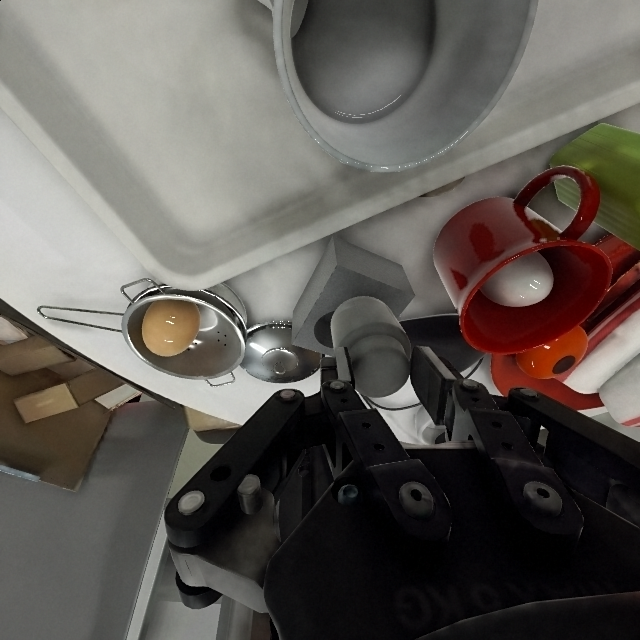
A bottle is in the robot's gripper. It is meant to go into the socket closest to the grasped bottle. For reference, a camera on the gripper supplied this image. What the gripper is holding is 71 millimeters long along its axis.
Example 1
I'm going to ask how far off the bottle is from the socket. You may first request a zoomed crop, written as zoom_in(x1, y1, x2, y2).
zoom_in(160, 200, 430, 470)
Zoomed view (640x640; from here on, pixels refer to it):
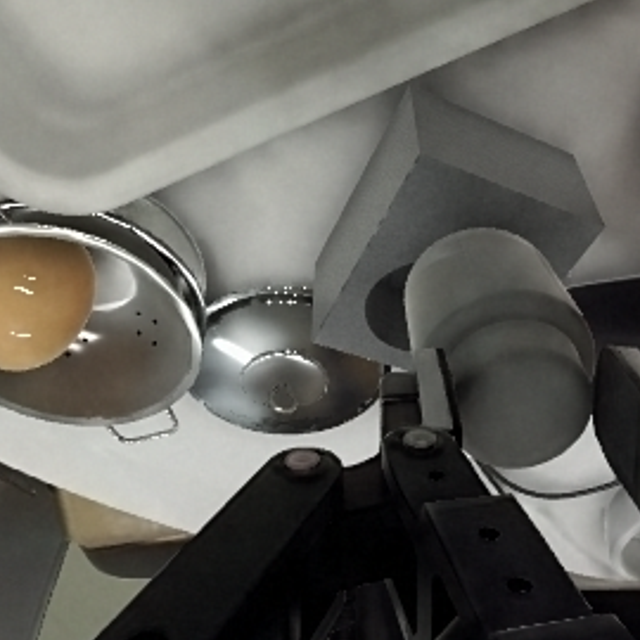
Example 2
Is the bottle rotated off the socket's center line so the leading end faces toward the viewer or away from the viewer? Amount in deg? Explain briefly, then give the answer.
If it were straight, the bottle would be seen about 42° from end-on
It's seen about 21° from end-on
Its rear end leans 42 - 21 = 21° toward the viewer, so its leading end points away from the viewer
Final answer: 21° away
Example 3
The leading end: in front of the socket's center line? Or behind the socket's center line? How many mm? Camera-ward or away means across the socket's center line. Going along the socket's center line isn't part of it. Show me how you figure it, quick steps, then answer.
Leading end at (477, 292), socket at (431, 308)
Gap along the axis ≈ 20.8 mm
Pushed straight in, it lands at (469, 250)
Its miss has a component of 51.5 px toward the viewer
Scale that way ≈ 2.29 px/mm
Offset = 51.5 / 2.29 = 22.5 mm
Final answer: 22.5 mm in front
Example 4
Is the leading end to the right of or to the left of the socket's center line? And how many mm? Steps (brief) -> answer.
Leading end at (477, 292), socket at (431, 308)
Gap along the axis ≈ 20.8 mm
Pushed straight in, it lands at (469, 250)
Its miss has a component of 46.9 px to the right
Scale that way ≈ 3.04 px/mm
Offset = 46.9 / 3.04 = 15.4 mm
Final answer: 15.4 mm right
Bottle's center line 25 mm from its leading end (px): (490, 324)
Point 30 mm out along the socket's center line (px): (439, 373)
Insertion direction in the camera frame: [-0.04, -0.65, 0.76]
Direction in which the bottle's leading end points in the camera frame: [-0.01, -0.33, 0.94]
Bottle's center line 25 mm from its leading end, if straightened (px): (490, 353)
